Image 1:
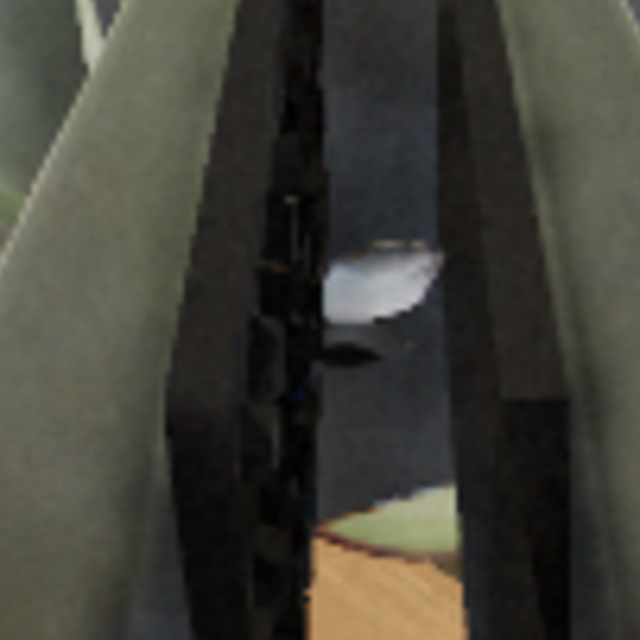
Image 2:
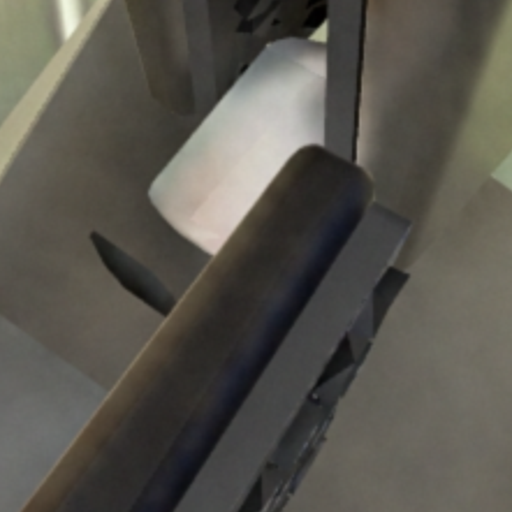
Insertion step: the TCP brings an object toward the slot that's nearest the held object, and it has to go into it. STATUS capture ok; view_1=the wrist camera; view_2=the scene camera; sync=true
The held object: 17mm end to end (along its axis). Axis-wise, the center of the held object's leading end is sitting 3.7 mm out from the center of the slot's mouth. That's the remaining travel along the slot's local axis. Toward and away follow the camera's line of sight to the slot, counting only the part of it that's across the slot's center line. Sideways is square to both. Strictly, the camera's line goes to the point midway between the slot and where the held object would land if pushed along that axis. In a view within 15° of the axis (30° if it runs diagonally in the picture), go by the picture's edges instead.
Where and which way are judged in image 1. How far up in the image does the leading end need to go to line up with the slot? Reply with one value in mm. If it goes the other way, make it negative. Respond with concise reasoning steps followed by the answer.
Leading end at (359, 309), slot at (353, 343)
Gap along the axis ≈ 3.7 mm
Pushed straight in, it lands at (353, 318)
Its miss has a component of 25.2 px up in the image
Scale that way ≈ 14.22 px/mm
Offset = 25.2 / 14.22 = 1.8 mm
Answer: -1.8
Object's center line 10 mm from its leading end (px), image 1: (377, 279)
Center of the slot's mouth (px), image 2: (138, 279)
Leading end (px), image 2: (184, 233)
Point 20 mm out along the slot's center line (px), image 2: (325, 65)
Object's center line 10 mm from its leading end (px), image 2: (274, 126)
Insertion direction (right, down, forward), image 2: [-0.42, 0.58, 0.69]
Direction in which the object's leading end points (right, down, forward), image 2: [-0.41, 0.60, 0.69]
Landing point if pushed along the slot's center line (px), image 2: (151, 270)
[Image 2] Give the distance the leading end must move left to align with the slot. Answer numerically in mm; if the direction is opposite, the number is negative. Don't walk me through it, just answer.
0.3
